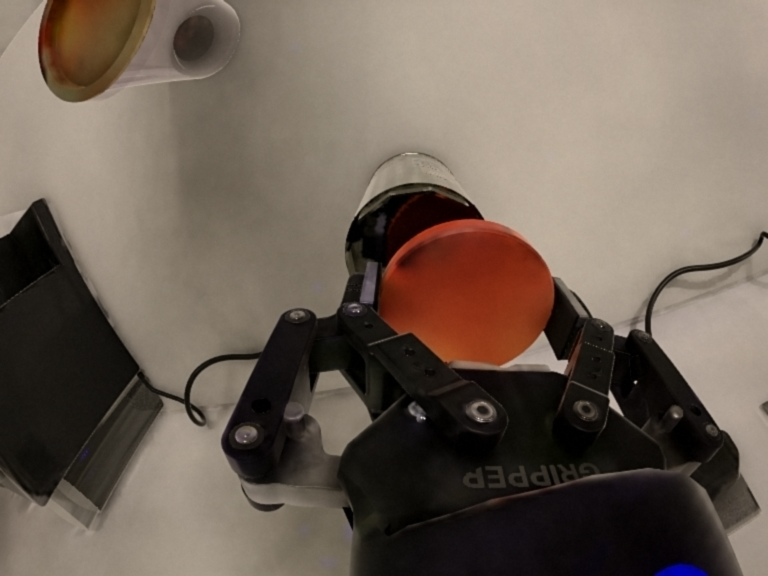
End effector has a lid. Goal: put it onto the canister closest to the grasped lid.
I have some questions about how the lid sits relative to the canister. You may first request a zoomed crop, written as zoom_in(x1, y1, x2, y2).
zoom_in(270, 70, 610, 410)
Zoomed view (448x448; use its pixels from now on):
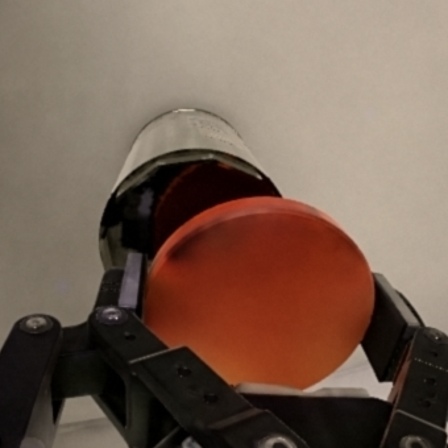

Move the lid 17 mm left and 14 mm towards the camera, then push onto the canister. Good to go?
Not yet. Swing the lid's back end 5 degrees towards the camera, pivoting on its leading end. Then make that move, and push it straight on.
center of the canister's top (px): (197, 254)
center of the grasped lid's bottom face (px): (256, 302)
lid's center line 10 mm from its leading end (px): (261, 320)
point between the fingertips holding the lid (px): (250, 275)
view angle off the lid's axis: 36 degrees
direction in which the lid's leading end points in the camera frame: [0.05, -0.55, 0.84]
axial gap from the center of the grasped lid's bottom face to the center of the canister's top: 16 mm
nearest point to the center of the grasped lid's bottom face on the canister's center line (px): (199, 275)
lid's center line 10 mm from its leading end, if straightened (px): (261, 318)
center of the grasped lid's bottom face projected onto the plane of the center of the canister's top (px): (250, 280)
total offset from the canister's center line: 22 mm
